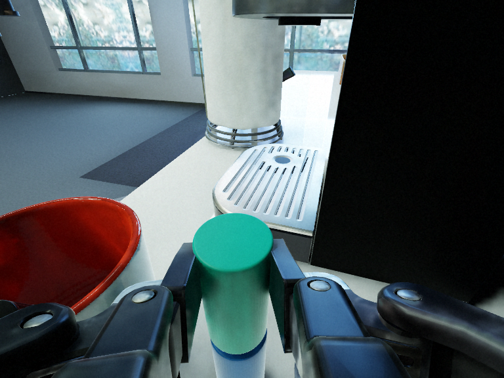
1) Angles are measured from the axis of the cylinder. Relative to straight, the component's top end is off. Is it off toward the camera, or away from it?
toward

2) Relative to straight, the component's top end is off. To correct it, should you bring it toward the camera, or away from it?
away

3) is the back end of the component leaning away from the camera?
no

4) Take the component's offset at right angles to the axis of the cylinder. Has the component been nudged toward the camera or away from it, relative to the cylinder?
Toward it

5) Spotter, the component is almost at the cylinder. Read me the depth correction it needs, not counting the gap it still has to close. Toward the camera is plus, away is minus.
-0.8 mm

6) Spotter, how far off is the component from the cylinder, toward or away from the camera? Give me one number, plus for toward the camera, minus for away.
+0.8 mm
